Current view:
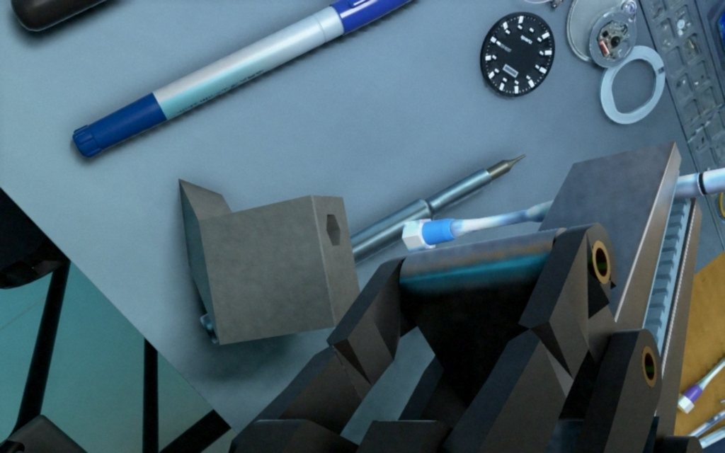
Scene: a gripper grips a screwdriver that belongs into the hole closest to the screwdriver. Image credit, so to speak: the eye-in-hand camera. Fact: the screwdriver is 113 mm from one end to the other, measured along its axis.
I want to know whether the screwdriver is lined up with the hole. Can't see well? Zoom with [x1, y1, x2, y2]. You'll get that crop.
[270, 110, 600, 440]
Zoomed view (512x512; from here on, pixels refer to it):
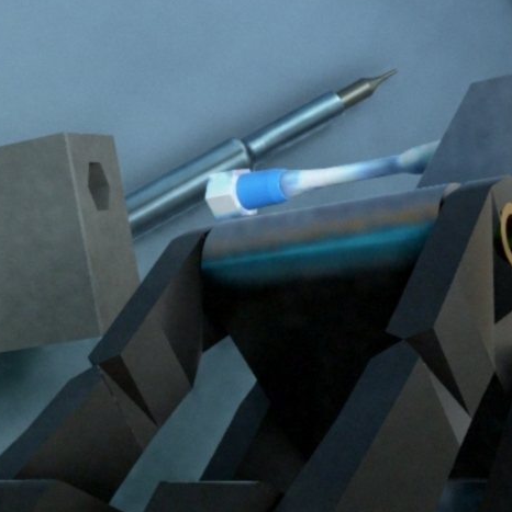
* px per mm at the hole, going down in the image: 5.4
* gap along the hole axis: 22.0 mm
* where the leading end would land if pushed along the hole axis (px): [108, 218]
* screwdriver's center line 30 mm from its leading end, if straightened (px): [383, 164]
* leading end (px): [219, 196]
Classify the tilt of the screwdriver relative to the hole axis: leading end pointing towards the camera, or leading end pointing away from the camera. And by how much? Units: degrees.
away, 18°
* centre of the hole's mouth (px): [98, 186]
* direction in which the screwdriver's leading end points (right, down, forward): [-0.77, 0.16, 0.62]
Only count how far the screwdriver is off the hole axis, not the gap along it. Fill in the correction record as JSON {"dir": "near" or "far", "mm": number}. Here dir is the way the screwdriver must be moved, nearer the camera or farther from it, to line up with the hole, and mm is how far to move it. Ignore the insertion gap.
{"dir": "near", "mm": 1.6}
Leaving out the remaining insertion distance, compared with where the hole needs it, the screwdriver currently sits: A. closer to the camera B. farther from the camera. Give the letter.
B
